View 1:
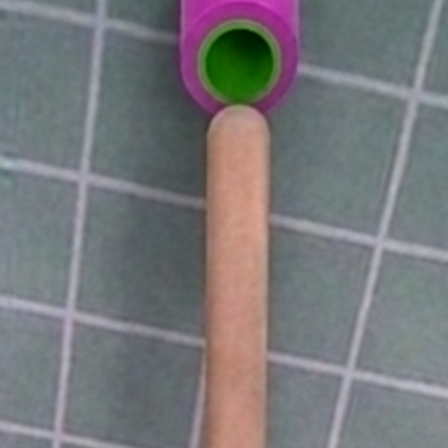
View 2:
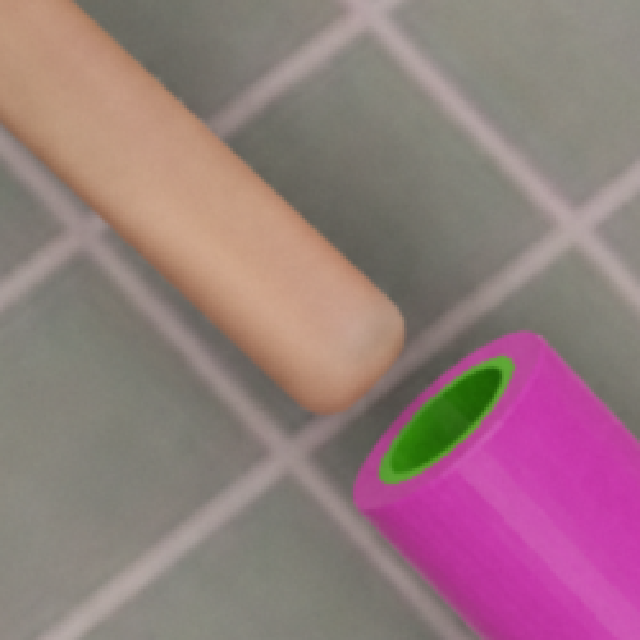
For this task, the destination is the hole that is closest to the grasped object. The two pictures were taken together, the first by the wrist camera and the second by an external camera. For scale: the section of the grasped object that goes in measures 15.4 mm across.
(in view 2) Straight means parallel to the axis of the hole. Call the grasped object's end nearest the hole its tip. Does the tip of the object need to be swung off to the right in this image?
No.
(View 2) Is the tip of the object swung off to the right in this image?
Yes.
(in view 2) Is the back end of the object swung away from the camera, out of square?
Yes
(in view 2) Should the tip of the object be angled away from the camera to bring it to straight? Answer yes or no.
yes
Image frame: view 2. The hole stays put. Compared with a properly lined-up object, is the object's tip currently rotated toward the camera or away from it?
The tip is rotated 9° toward the camera.
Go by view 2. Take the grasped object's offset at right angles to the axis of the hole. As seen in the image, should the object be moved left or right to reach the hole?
Right
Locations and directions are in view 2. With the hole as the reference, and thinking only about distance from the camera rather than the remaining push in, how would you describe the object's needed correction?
Closer to the camera
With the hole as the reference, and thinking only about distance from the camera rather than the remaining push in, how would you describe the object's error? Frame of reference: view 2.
Further from the camera than the target
